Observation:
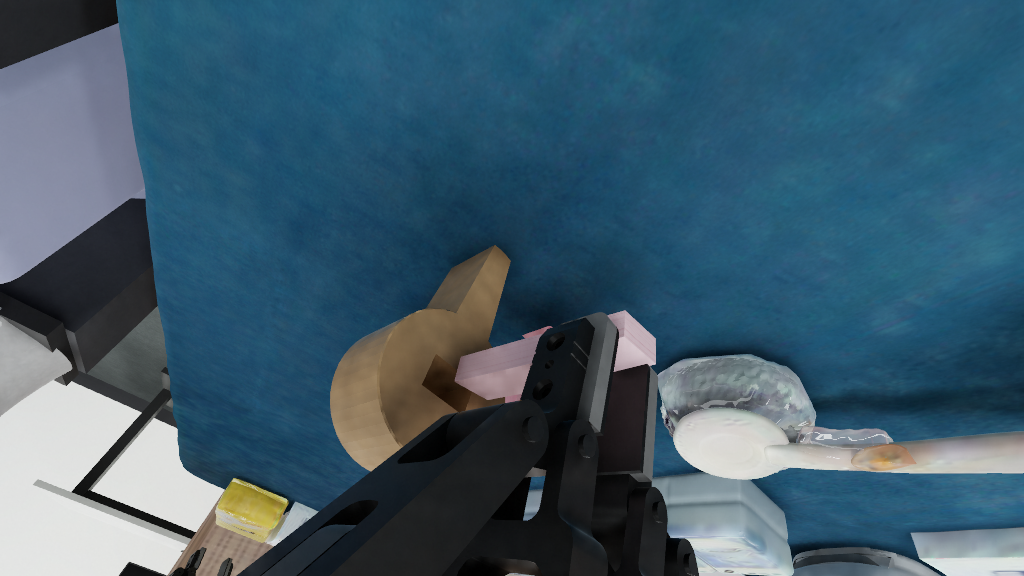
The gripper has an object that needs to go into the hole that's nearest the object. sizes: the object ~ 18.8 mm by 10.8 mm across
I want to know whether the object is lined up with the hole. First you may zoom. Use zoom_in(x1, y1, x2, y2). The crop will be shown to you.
zoom_in(380, 310, 540, 470)
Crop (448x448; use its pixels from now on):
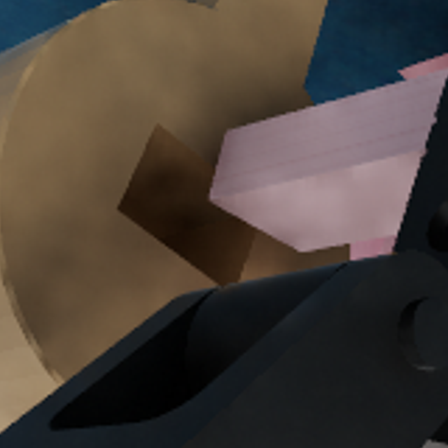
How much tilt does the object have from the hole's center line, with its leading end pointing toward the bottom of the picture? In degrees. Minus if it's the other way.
-2
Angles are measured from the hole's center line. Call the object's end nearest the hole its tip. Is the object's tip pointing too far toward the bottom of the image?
No
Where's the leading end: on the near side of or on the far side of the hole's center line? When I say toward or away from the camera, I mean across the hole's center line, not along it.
Far side
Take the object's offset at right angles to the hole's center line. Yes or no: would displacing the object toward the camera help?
Yes
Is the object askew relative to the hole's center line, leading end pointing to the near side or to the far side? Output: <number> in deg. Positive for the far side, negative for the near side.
0
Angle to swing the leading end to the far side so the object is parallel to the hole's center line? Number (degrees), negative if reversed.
0
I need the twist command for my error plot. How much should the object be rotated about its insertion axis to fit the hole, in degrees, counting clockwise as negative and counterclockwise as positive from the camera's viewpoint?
-9°
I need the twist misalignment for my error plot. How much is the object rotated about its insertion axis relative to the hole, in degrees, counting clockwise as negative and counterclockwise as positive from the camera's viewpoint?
9°
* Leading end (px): [263, 192]
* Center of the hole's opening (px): [195, 209]
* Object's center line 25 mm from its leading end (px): [390, 163]
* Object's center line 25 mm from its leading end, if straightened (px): [388, 156]
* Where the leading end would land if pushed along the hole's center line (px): [251, 195]
